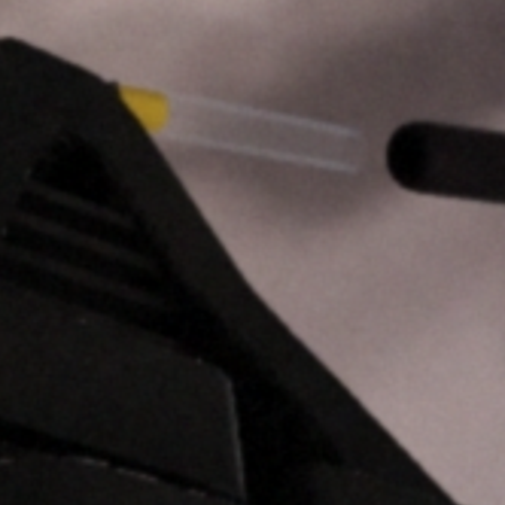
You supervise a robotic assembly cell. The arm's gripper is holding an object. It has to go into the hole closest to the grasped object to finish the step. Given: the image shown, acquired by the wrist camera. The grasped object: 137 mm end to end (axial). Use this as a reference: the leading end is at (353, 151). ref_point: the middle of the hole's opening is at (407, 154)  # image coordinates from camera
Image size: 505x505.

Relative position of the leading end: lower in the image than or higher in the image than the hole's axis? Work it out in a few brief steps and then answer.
Leading end at (353, 151), hole at (407, 154)
Gap along the axis ≈ 8.7 mm
Pushed straight in, it lands at (405, 159)
Its miss has a component of 5.6 px toward the bottom of the picture
Scale that way ≈ 7.86 px/mm
Offset = 5.6 / 7.86 = 0.7 mm
Answer: lower

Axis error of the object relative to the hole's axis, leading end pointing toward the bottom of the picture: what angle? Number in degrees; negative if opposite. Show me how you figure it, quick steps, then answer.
Leading end at (353, 151)
30 mm back along its center line: (162, 114)
If it were straight, that would be at (154, 117)
The difference has a component of 5.0 px toward the top of the picture
At about 8.68 px/mm, that's 5.0 / 8.68 = 0.6 mm
Its back end leans asin(0.6 / 30) = 1° that way, so its leading end points toward the bottom of the picture
Answer: 1

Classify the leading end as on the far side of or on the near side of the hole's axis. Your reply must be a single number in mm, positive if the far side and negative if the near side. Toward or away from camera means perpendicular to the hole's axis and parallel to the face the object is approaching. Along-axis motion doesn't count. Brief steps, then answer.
Leading end at (353, 151), hole at (407, 154)
Gap along the axis ≈ 8.7 mm
Pushed straight in, it lands at (405, 159)
Its miss has a component of 1.4 px to the far side
Scale that way ≈ 5.2 px/mm
Offset = 1.4 / 5.2 = 0.3 mm
Answer: 0.3
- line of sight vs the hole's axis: 49 degrees
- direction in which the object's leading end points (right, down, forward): [0.81, 0.24, 0.54]
